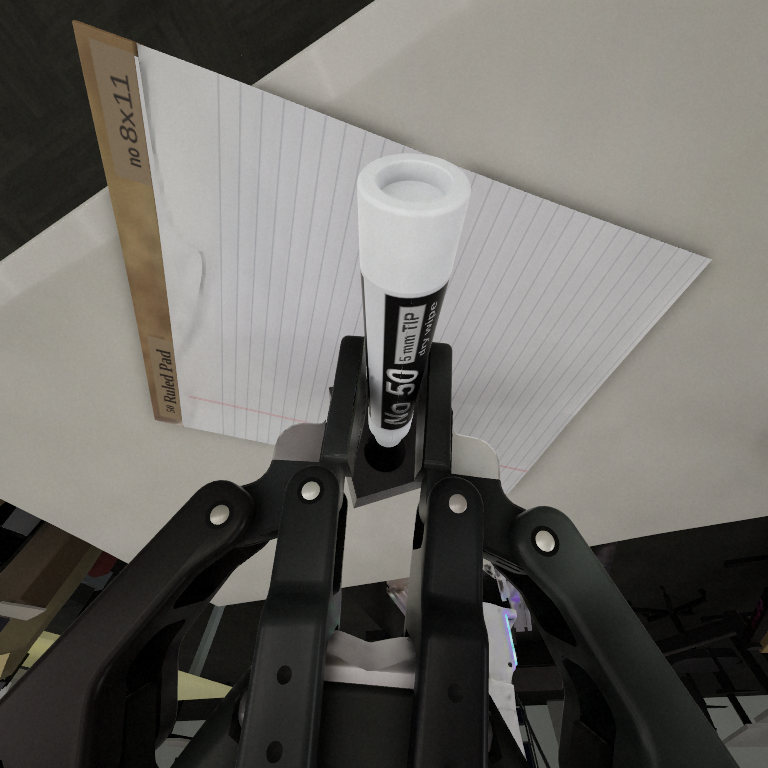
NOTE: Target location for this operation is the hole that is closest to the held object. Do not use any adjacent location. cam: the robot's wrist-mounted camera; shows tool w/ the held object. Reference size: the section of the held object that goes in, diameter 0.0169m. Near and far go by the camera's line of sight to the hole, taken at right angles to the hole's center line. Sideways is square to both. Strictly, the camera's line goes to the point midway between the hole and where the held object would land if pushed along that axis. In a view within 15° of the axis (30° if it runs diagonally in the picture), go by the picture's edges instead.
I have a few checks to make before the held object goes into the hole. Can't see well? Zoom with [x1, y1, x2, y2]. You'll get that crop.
[300, 340, 480, 520]
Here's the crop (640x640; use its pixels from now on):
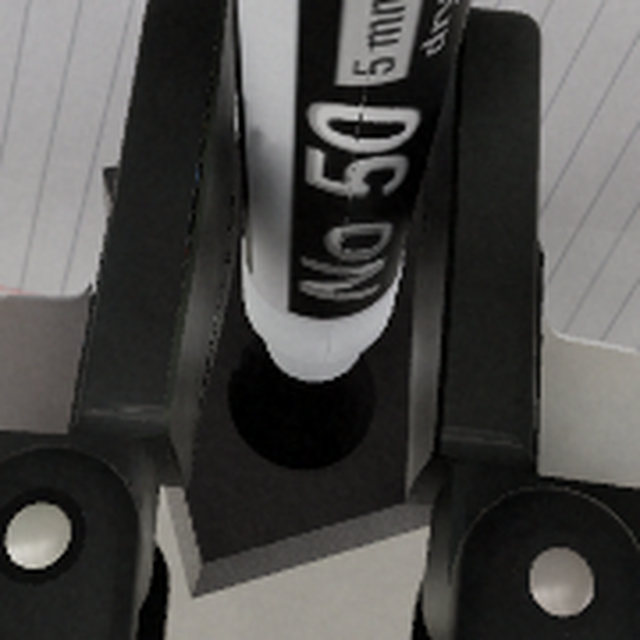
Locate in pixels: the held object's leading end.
(314, 334)
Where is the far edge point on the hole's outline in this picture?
(330, 329)
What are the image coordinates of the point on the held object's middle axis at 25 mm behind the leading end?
(323, 242)
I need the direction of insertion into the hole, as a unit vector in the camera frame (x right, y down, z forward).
[-0.12, 0.45, 0.89]
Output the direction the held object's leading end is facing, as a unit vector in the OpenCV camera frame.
[-0.03, 0.52, 0.86]
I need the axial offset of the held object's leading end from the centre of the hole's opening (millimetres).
9.8 mm
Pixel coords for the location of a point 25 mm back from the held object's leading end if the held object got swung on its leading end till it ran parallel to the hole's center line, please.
(345, 259)
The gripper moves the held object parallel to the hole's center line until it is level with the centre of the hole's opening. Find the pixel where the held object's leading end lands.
(304, 358)
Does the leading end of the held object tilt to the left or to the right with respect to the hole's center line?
Right
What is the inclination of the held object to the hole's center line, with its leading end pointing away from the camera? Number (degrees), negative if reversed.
-2
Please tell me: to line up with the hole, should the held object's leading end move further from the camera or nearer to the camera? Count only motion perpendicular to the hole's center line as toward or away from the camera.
Nearer
